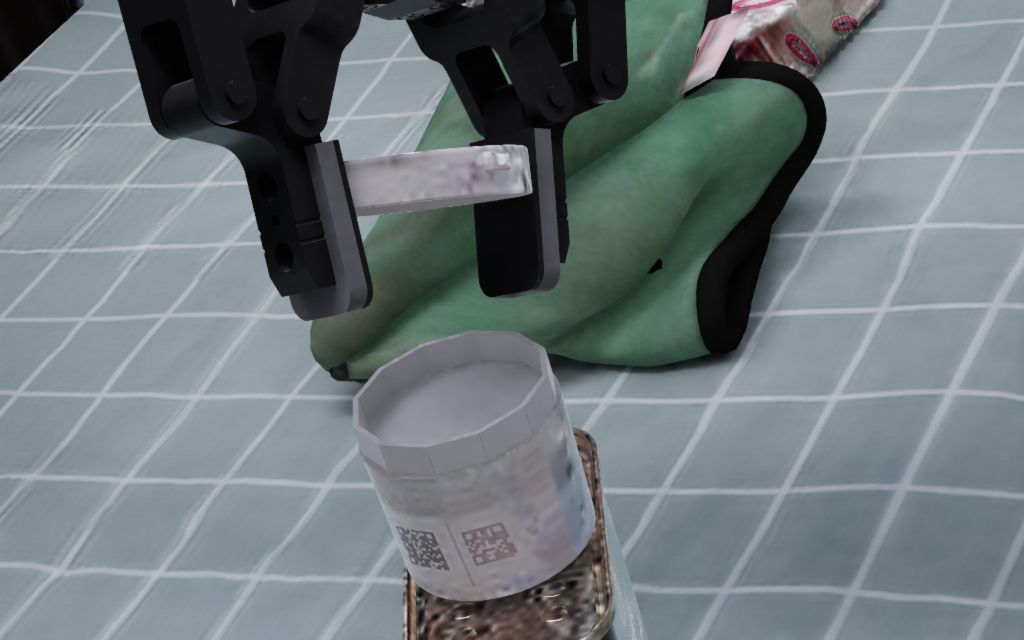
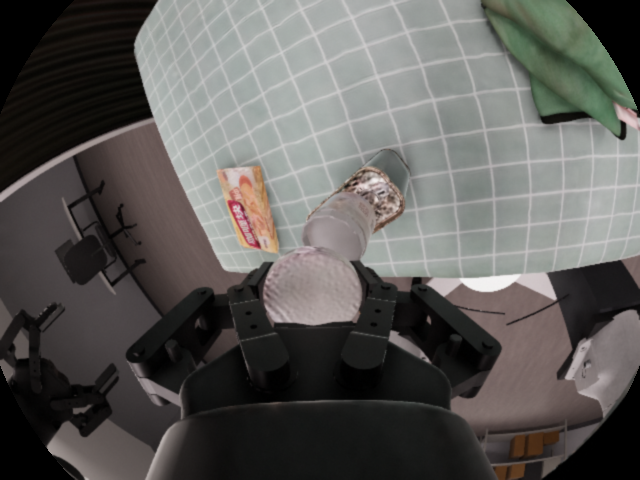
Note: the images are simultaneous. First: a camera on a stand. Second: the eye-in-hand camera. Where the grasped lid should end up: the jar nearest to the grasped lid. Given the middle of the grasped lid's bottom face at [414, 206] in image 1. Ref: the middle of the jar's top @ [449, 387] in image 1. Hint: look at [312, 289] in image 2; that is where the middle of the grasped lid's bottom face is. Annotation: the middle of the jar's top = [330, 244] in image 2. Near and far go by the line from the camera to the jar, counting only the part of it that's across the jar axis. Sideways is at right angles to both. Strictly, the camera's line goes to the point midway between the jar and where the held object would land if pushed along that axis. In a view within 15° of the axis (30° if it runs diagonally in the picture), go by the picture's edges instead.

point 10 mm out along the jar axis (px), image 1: [437, 352]
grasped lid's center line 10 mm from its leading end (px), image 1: [409, 163]
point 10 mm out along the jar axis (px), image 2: [324, 252]
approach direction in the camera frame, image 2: [0.41, -0.53, 0.74]
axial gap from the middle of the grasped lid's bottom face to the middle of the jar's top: 45.4 mm
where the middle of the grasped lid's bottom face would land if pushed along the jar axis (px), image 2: [339, 246]
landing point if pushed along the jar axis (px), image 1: [469, 370]
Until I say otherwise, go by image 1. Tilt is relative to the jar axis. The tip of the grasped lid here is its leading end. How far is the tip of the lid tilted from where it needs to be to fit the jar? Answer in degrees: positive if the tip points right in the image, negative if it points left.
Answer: -12°
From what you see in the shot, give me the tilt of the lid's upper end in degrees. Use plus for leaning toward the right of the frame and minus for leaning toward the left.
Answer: 12°
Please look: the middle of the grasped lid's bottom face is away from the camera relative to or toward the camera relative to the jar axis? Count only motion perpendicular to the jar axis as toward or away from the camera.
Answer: away
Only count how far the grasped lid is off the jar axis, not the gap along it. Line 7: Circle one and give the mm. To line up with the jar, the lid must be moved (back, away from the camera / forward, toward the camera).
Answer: Forward, toward the camera, 4.5 mm
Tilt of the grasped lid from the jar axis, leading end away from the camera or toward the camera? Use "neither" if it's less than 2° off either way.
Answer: toward
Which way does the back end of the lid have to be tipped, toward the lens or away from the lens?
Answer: Toward the lens
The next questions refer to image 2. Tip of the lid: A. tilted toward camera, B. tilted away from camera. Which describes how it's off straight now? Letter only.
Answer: B
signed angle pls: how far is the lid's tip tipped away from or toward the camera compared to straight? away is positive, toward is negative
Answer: +27°
